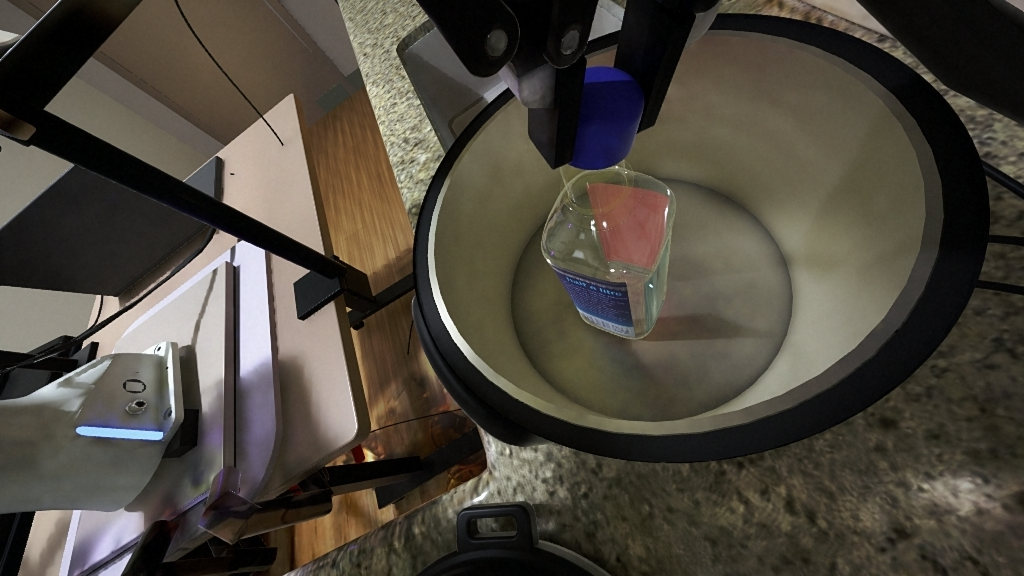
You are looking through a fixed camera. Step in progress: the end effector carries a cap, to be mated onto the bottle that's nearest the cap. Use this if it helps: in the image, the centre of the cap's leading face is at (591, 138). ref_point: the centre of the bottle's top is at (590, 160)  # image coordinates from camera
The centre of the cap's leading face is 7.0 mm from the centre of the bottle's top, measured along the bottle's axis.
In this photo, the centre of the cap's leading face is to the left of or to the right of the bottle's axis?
Right
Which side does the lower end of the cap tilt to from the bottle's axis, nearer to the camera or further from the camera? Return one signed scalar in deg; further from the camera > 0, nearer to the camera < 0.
2.8
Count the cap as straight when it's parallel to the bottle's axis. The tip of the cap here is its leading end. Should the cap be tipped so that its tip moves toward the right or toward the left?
Its tip should move toward the right.
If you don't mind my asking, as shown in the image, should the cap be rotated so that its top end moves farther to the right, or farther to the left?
Its top end should move 16.2° farther to the left.
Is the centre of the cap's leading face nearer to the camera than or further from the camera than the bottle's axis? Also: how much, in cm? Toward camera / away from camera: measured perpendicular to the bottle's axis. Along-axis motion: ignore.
0.4 cm further
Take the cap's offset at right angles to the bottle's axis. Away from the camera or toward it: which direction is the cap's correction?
Toward the camera.
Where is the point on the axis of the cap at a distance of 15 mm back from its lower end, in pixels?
(597, 104)
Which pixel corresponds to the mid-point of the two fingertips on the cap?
(590, 133)
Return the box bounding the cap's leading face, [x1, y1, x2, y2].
[551, 109, 632, 170]
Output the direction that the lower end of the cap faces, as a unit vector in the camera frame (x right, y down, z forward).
[0.09, 0.37, 0.92]
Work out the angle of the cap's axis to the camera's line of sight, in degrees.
46.4
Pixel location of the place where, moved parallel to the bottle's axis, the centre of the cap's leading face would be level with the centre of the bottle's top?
(594, 152)
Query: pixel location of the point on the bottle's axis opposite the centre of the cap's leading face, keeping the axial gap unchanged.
(587, 147)
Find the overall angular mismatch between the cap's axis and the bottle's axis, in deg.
16.5
